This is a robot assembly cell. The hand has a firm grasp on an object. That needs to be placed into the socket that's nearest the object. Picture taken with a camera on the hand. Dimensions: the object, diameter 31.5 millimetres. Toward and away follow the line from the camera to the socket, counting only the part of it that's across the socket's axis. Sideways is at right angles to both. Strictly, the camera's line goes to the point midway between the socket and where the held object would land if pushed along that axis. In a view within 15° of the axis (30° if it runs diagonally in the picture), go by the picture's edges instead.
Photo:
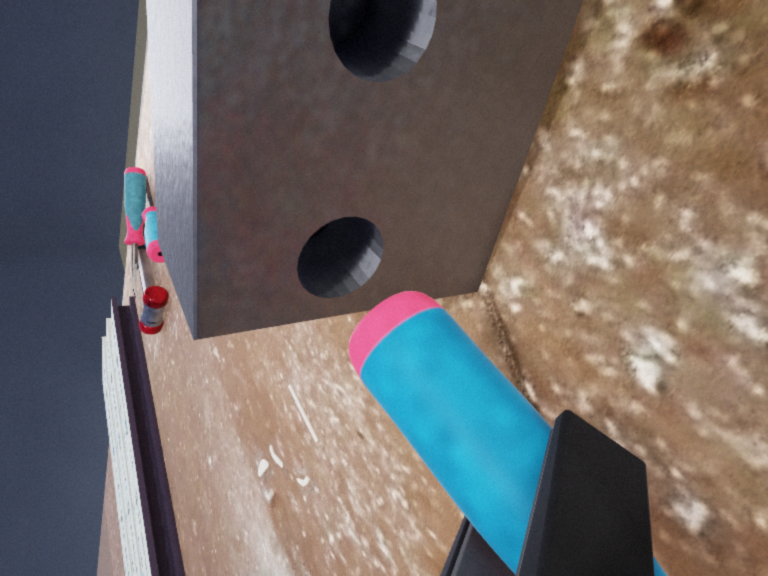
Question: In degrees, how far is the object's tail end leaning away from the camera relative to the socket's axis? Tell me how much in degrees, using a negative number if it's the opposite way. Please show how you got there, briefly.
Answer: If it were straight, the object would be seen about 50° from end-on
It's seen about 65° from end-on
Its tail end leans 65 - 50 = 15° away from the camera, so its leading end points towards the camera
Final answer: 15
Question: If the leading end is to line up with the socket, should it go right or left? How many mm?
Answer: right, 2.2 mm
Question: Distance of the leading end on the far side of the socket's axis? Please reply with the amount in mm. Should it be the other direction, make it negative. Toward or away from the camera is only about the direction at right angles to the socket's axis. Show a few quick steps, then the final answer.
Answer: Leading end at [383, 321], socket at [341, 259]
Gap along the axis ≈ 32.5 mm
Pushed straight in, it lands at [338, 264]
Its miss has a component of 1.6 px away from the camera
Scale that way ≈ 2.18 px/mm
Offset = 1.6 / 2.18 = 0.7 mm
Final answer: 0.7
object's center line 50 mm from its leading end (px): [498, 459]
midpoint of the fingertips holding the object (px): [548, 490]
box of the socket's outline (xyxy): [297, 216, 383, 298]
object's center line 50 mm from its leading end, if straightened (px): [487, 450]
